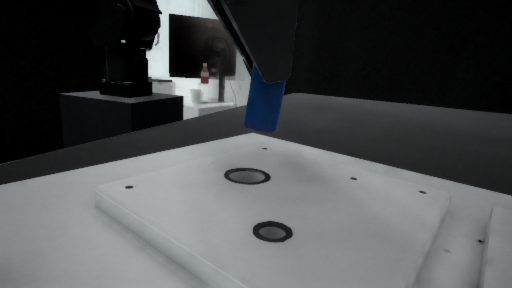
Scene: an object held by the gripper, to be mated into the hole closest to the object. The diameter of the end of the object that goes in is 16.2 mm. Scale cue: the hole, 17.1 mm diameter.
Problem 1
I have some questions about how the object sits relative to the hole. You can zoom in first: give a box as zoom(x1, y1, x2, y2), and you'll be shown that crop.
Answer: zoom(170, 60, 330, 220)
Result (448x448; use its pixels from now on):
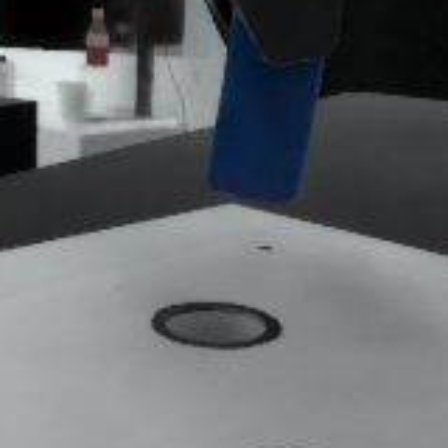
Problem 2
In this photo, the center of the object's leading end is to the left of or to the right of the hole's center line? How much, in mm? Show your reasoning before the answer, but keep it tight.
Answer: Bottom at (252, 192), hole at (215, 323)
Gap along the axis ≈ 21.3 mm
Pushed straight in, it lands at (243, 309)
Its miss has a component of 27.0 px right
Scale that way ≈ 5.79 px/mm
Offset = 27.0 / 5.79 = 4.7 mm
=> 4.7 mm right
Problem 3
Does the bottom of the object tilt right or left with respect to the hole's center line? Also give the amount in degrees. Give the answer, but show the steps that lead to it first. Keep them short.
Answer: Bottom at (252, 192)
20 mm back along its center line: (273, 75)
If it were straight, that would be at (261, 74)
The difference has a component of 12.2 px right
At about 6.05 px/mm, that's 12.2 / 6.05 = 2.0 mm
Its tail end leans asin(2.0 / 20) = 6° that way, so its bottom points left
=> 6 degrees left
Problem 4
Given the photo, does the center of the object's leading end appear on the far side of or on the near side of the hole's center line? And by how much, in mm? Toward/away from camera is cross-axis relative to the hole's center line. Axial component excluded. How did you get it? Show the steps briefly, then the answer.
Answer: Bottom at (252, 192), hole at (215, 323)
Gap along the axis ≈ 21.3 mm
Pushed straight in, it lands at (243, 309)
Its miss has a component of 15.8 px to the far side
Scale that way ≈ 2.01 px/mm
Offset = 15.8 / 2.01 = 7.9 mm
=> 7.9 mm to the far side
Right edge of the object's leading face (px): (298, 200)
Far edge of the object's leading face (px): (252, 184)
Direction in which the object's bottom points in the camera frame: [-0.17, 0.96, 0.22]
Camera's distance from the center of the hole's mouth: 14.6 cm
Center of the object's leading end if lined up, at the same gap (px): (223, 200)
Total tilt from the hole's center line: 6 degrees
